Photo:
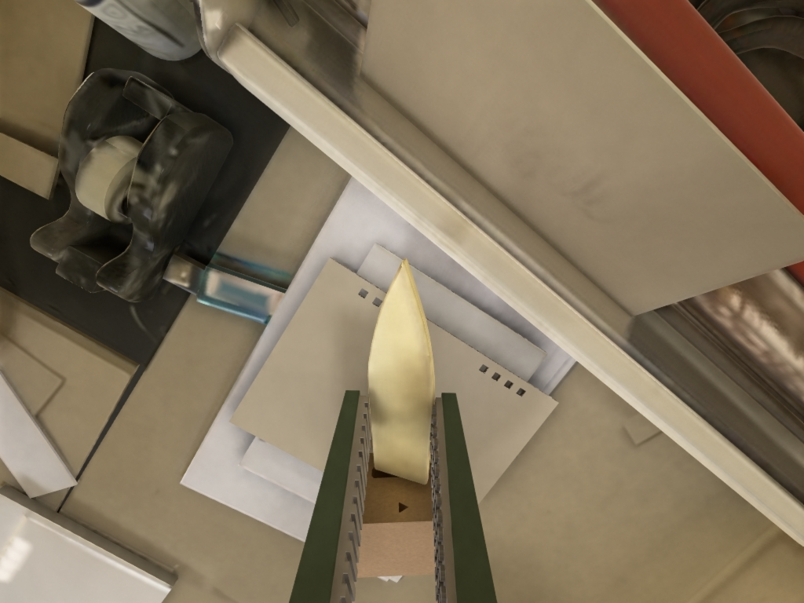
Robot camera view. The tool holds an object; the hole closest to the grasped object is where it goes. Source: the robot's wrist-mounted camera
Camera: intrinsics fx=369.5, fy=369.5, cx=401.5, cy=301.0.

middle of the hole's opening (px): [400, 471]
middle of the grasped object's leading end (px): [401, 474]
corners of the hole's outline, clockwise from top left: [371, 467], [429, 465], [430, 475], [371, 478]
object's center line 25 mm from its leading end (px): [401, 436]
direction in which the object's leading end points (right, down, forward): [0.00, 0.83, 0.56]
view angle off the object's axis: 31 degrees
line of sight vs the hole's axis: 35 degrees
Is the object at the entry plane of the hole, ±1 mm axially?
yes
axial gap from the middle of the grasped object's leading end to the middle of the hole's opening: 0.6 mm
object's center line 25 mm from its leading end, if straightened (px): [399, 432]
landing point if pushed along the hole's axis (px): [401, 475]
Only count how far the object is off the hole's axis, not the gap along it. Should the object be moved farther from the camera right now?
Yes
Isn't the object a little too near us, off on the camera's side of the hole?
Yes
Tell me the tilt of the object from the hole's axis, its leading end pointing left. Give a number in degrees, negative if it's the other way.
1
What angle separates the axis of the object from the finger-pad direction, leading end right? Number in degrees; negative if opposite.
0
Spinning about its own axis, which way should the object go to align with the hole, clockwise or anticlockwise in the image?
It should go anticlockwise.
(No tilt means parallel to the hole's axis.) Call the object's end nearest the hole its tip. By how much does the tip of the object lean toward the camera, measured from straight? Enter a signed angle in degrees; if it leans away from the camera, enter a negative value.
-4°
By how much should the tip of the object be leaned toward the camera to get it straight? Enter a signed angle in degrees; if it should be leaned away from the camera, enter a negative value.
4°
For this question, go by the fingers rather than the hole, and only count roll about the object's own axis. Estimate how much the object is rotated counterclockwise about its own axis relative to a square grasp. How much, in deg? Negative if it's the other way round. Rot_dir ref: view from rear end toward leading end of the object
-16
